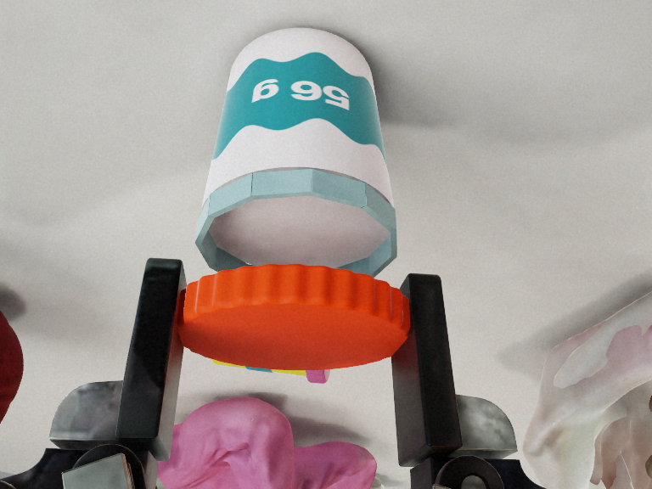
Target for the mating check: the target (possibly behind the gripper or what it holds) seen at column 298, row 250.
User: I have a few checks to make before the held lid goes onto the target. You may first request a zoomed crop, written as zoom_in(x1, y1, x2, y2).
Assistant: zoom_in(120, 50, 520, 450)
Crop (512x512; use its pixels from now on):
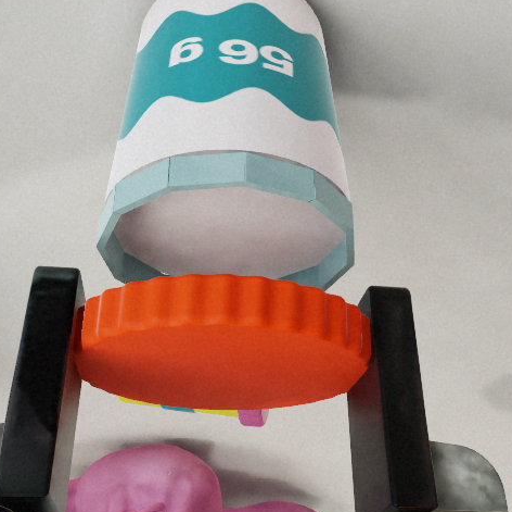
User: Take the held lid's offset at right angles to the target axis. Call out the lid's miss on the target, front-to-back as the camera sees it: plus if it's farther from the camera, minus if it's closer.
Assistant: +5.3 mm
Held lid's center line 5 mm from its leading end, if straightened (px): (222,358)
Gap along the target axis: 12.1 mm
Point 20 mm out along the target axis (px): (225,362)
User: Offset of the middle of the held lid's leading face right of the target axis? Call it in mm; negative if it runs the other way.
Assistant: -0.5
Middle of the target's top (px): (227,256)
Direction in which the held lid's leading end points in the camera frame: [0.01, -0.90, 0.43]
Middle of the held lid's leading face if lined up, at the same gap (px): (226,318)
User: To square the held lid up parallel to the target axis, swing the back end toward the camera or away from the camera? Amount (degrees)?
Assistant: Toward, 5 deg
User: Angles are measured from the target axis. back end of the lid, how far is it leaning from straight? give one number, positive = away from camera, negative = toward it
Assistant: +5°
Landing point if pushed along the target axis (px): (224,270)
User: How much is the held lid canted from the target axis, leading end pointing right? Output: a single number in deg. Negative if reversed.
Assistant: 0
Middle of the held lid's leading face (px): (223,331)
